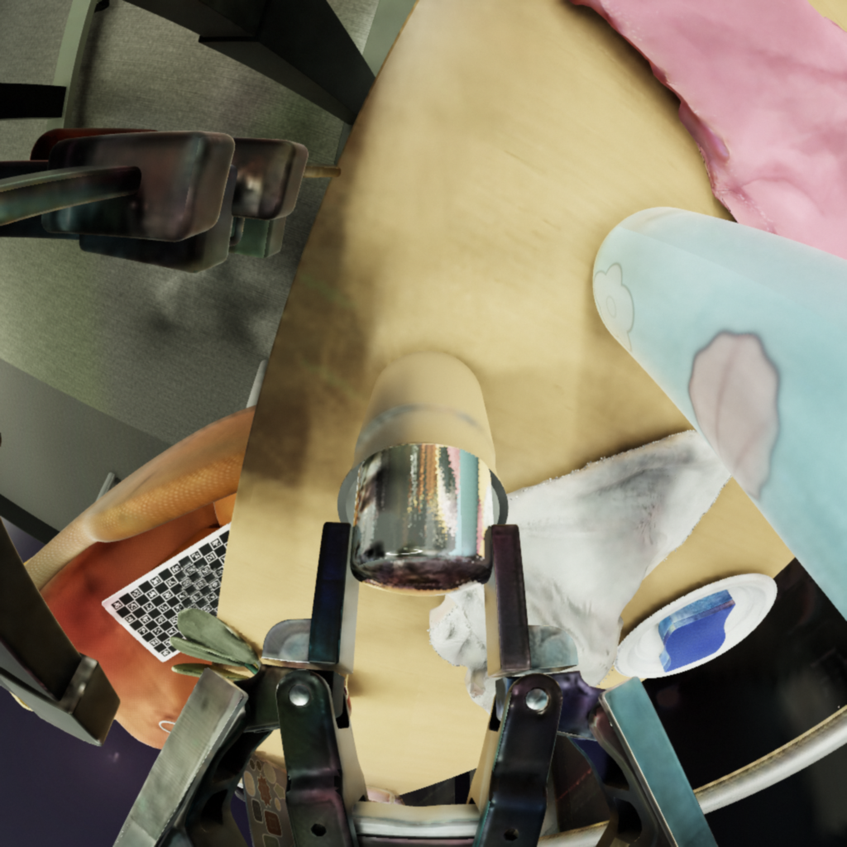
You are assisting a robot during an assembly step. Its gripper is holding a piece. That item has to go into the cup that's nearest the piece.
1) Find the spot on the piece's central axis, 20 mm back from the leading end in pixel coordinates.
(422, 543)

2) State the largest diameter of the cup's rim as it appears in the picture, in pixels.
153 px

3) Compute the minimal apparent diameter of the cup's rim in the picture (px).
110 px

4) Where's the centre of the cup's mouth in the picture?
(422, 514)

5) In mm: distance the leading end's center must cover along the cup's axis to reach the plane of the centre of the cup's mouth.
9 mm

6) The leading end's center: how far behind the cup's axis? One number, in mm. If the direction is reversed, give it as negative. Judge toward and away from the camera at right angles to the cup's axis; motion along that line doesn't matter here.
-24

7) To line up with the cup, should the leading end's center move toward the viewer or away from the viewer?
Away

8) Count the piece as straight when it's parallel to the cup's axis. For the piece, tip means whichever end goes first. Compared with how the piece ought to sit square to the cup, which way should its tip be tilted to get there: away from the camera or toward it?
Away from the camera

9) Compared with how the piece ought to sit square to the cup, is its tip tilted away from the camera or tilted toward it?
Toward it

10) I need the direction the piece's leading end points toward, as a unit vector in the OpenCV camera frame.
[0.03, -0.81, 0.59]

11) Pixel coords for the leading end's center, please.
(424, 477)

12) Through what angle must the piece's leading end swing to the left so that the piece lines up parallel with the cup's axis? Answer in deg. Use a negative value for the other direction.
-0.9

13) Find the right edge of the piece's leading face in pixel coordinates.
(489, 479)

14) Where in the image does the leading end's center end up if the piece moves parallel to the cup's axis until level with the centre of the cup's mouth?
(425, 457)

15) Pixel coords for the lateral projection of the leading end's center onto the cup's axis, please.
(421, 534)

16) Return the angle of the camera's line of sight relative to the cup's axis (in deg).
43.7°

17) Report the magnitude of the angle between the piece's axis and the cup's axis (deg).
22.3°
